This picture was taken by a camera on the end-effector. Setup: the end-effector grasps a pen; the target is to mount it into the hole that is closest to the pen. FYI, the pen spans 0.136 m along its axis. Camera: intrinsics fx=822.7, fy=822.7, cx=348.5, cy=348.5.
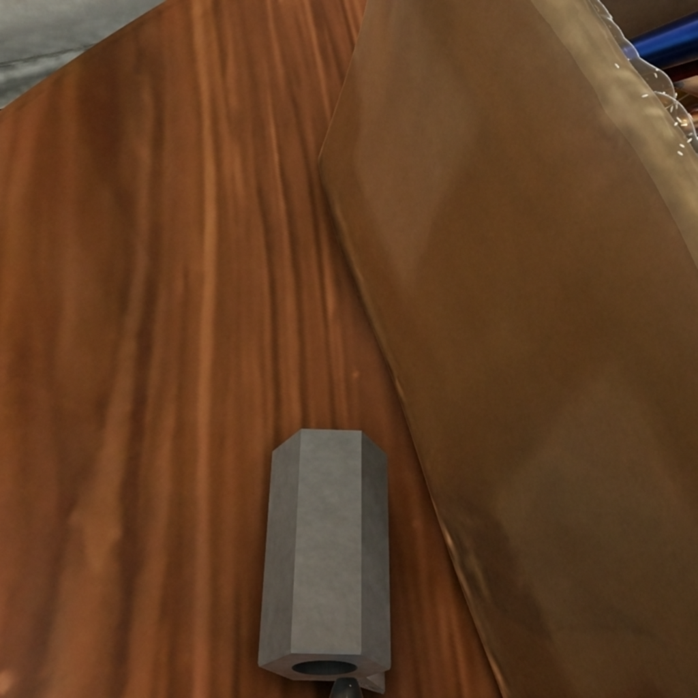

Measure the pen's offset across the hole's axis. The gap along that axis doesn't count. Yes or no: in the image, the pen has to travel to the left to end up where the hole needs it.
Yes
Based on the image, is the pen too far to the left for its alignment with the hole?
No
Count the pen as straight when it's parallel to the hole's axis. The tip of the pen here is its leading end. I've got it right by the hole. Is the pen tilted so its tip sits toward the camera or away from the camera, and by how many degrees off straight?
Tip toward the camera, 14°
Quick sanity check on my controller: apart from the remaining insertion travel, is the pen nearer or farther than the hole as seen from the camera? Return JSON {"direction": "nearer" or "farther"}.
{"direction": "farther"}
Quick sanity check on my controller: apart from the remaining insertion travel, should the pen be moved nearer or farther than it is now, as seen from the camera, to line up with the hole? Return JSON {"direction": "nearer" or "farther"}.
{"direction": "nearer"}
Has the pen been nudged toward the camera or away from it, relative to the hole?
Away from it
